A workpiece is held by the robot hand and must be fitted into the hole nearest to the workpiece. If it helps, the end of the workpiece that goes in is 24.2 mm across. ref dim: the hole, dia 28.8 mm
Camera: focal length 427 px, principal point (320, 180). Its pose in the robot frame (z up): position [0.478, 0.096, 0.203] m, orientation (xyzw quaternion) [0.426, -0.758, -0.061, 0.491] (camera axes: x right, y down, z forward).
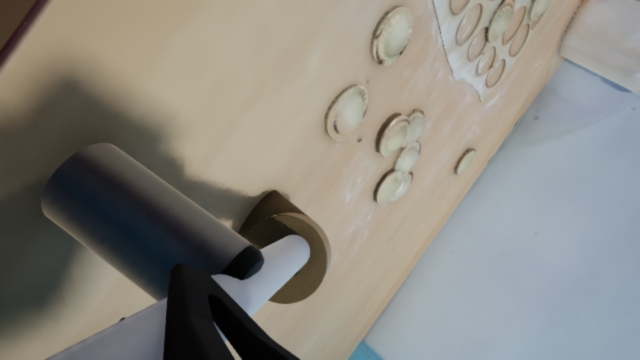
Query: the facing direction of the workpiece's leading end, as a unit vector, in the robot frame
[-0.82, -0.42, -0.39]
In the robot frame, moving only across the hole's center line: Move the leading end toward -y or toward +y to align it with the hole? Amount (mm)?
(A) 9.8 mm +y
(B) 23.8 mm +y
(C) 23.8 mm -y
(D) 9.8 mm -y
A
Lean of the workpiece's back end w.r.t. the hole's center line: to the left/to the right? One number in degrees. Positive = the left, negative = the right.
-0.1
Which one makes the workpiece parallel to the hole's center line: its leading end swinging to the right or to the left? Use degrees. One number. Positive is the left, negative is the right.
-0.1
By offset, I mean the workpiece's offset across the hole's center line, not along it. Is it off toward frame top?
Yes
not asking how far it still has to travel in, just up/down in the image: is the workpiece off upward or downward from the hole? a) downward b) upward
b
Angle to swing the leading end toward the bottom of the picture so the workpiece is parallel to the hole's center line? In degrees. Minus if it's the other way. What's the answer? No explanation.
-1.1
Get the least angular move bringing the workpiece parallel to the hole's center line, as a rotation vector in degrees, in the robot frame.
[0, -1, 1]
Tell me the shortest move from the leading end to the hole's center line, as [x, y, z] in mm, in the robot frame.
[-3.7, 9.8, -3.2]
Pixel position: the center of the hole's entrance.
(283, 259)
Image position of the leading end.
(293, 251)
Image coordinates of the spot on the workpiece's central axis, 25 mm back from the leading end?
(285, 257)
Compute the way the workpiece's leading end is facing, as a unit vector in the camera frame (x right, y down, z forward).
[0.15, 0.01, 0.99]
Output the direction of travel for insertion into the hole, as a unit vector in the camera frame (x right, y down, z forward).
[0.15, -0.01, 0.99]
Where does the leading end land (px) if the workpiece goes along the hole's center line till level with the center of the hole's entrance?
(294, 250)
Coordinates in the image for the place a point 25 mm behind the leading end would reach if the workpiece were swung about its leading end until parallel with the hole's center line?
(285, 257)
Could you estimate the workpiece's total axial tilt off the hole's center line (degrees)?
1.1
